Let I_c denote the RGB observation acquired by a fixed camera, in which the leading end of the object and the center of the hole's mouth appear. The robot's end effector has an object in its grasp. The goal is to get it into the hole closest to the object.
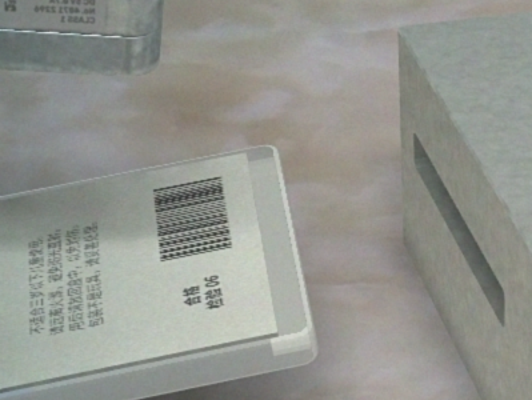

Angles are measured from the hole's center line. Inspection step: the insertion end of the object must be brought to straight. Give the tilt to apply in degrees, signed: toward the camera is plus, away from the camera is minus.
-9.1°

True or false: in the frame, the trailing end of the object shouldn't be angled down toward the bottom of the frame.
True
